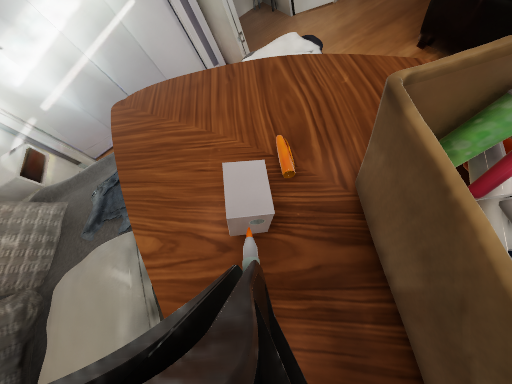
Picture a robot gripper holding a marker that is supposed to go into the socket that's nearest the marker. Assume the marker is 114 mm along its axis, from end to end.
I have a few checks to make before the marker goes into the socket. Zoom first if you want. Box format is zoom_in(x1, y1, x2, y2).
zoom_in(200, 200, 300, 300)
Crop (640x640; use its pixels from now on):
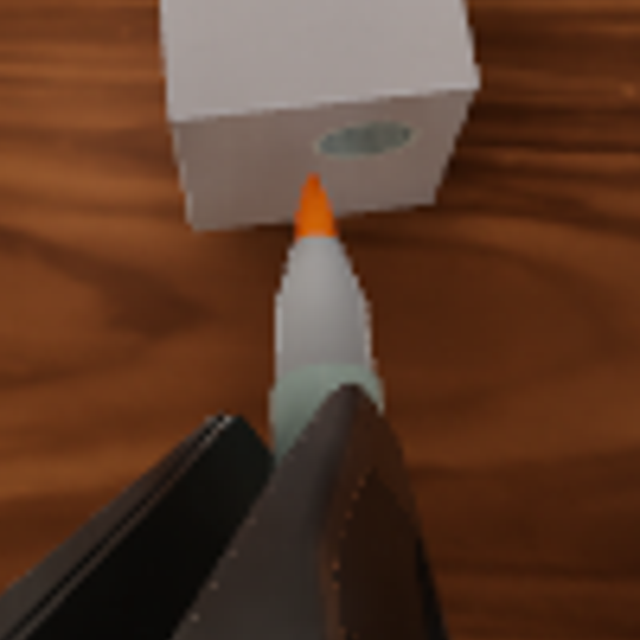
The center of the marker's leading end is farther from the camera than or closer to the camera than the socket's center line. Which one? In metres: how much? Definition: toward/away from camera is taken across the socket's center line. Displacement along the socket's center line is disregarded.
Unclear from this view: somewhere between 0.0070 m closer and 0.0040 m farther. I'd look again from closer, or from another side.
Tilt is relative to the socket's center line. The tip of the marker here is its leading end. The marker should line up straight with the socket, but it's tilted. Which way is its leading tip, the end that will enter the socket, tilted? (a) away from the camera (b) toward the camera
a
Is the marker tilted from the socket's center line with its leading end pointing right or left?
Right
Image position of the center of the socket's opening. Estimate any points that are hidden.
(365, 140)
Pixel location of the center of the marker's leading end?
(312, 173)
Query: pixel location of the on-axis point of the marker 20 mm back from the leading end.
(321, 336)
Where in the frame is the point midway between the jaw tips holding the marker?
(299, 425)
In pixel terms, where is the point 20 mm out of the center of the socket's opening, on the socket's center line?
(390, 304)
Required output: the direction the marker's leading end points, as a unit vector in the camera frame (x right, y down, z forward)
[-0.07, -0.77, 0.64]
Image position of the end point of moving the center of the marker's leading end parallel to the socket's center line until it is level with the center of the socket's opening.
(307, 136)
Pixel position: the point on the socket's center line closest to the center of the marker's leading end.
(371, 176)
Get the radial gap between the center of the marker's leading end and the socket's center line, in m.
0.0083 m
